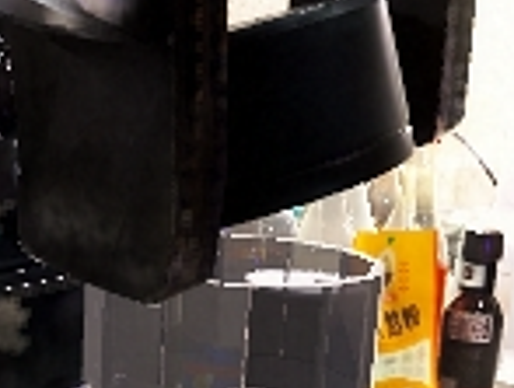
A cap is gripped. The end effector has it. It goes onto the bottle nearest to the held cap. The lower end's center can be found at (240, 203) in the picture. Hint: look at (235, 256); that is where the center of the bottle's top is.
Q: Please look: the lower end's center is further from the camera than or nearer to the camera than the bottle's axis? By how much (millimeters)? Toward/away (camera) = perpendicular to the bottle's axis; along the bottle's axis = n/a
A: Hard to tell from this view: somewhere between 6 mm nearer and 4 mm further. A closer look or another angle would help.
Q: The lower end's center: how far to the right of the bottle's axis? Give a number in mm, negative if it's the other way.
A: 0
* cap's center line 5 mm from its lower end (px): (230, 161)
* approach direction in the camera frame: [-0.02, 0.97, 0.25]
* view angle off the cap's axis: 81 degrees
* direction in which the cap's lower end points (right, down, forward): [0.26, 0.94, 0.24]
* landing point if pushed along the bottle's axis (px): (236, 257)
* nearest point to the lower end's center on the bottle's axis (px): (239, 203)
